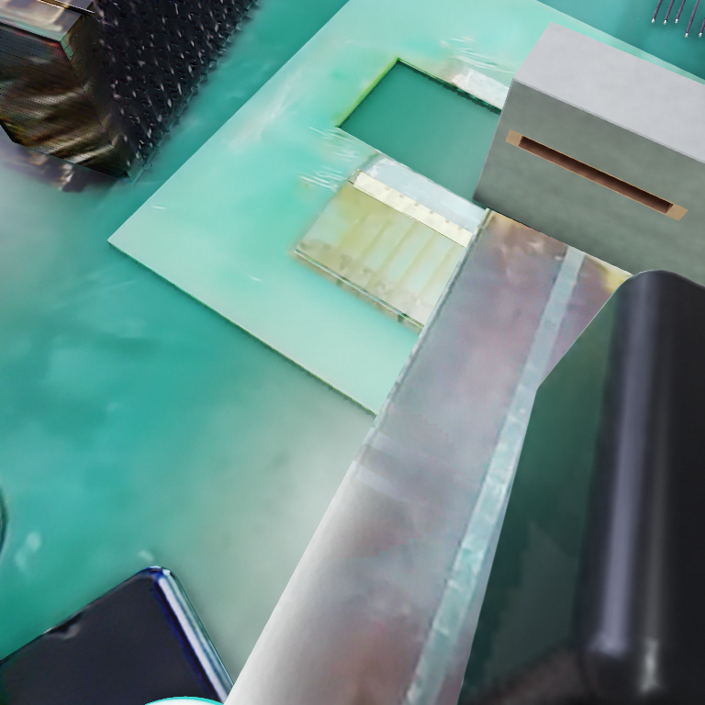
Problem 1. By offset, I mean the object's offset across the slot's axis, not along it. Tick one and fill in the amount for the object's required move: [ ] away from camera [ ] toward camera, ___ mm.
Away from camera, 6.4 mm

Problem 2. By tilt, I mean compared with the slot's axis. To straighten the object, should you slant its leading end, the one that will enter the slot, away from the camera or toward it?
toward

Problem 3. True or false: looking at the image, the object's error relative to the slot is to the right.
True

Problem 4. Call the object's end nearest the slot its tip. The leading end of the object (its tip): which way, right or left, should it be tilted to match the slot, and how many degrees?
Right, 4°

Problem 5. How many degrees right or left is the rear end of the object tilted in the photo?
4° right.

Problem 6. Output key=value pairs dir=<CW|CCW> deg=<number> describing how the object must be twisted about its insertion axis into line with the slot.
dir=CCW deg=3

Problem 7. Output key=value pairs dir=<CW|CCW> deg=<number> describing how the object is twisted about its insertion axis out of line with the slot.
dir=CW deg=3

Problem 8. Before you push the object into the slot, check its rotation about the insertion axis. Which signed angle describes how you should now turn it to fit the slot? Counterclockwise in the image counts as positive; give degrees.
+3°
